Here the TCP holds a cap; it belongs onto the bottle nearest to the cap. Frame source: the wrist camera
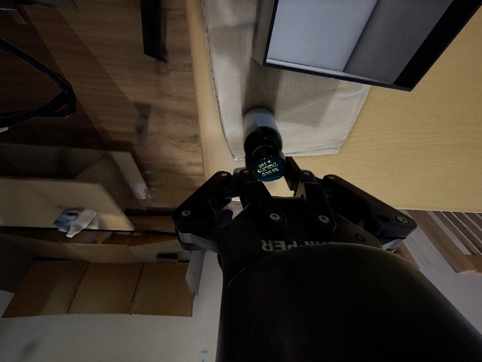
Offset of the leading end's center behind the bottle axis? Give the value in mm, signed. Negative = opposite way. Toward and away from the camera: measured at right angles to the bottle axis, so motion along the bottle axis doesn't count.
3.4

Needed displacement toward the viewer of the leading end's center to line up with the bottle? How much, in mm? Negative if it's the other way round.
3.4

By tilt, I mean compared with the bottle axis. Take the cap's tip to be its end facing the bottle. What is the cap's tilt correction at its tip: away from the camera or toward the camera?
The tip needs 4.9° away from the camera.

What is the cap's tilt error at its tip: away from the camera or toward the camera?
The tip is off by 4.9° toward the camera.
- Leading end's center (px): (267, 161)
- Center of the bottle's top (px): (265, 158)
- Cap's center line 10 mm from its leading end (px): (268, 167)
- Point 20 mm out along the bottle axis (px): (267, 169)
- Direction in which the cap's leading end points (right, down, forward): [0.03, -0.75, 0.66]
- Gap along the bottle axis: 2.8 mm
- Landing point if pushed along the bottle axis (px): (267, 160)
